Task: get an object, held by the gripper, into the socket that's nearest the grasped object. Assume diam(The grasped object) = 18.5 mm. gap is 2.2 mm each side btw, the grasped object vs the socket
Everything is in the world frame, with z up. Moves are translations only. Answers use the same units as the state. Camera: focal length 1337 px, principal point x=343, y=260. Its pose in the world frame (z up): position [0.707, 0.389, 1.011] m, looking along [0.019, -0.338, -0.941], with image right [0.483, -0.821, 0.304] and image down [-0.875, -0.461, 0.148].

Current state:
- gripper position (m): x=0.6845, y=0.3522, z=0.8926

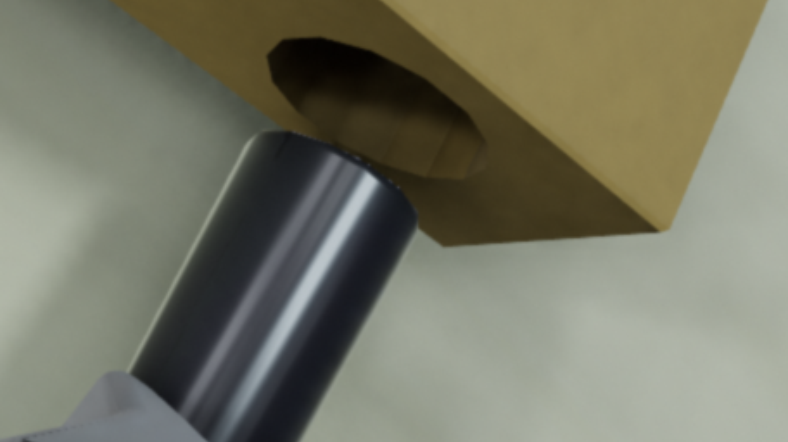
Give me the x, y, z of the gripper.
x=0.6845, y=0.3522, z=0.8926
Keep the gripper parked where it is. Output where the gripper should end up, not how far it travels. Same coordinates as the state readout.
x=0.6845, y=0.3522, z=0.8926
